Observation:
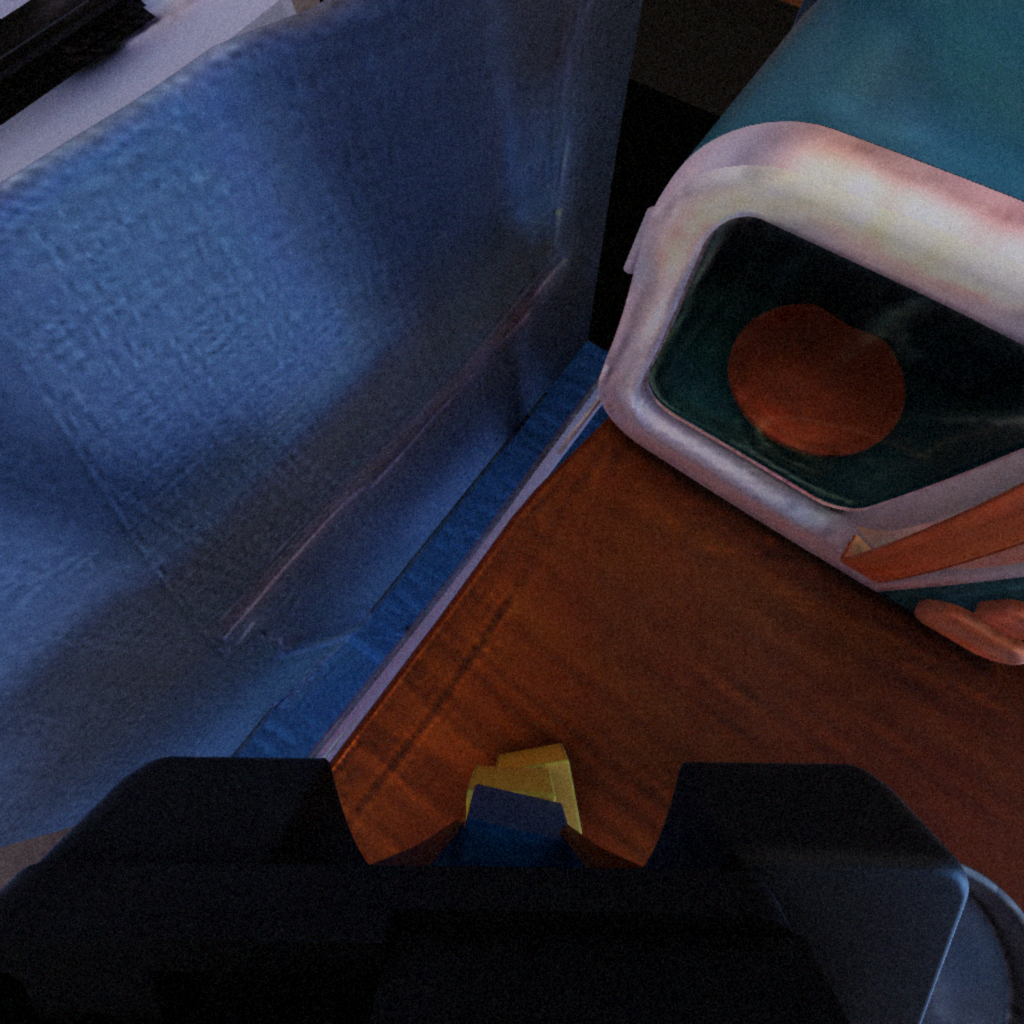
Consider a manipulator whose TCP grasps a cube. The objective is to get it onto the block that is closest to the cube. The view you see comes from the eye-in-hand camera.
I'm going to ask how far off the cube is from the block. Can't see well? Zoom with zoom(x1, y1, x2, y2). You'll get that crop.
zoom(410, 770, 620, 980)
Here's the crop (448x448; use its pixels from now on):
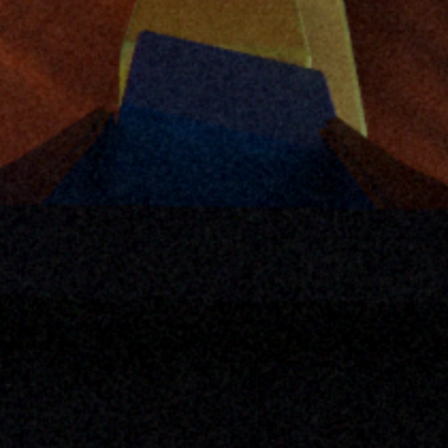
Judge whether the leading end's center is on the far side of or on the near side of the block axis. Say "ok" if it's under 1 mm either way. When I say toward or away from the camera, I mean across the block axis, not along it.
ok
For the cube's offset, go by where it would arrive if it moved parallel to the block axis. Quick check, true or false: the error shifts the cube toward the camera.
True
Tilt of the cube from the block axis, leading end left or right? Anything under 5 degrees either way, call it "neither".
neither
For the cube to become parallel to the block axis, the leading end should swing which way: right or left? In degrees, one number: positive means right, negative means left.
1
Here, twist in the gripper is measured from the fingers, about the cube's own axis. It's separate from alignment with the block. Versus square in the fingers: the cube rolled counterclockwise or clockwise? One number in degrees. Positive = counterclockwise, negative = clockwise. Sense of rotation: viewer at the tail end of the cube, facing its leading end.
-11
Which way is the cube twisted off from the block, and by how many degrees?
Clockwise, 11°
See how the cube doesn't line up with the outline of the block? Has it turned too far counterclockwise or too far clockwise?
clockwise
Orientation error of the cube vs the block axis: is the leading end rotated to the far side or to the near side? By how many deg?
near side, 1 degree
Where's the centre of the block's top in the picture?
(214, 162)
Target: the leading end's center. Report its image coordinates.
(212, 159)
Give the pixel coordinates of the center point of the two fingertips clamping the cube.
(205, 137)
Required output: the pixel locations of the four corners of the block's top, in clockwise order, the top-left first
(119, 43), (311, 45), (315, 289), (112, 287)
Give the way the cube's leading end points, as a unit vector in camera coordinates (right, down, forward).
[0.00, 0.25, 0.97]
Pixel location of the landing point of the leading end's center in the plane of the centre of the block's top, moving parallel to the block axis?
(212, 157)
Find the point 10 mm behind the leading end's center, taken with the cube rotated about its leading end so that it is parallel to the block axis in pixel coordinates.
(211, 191)
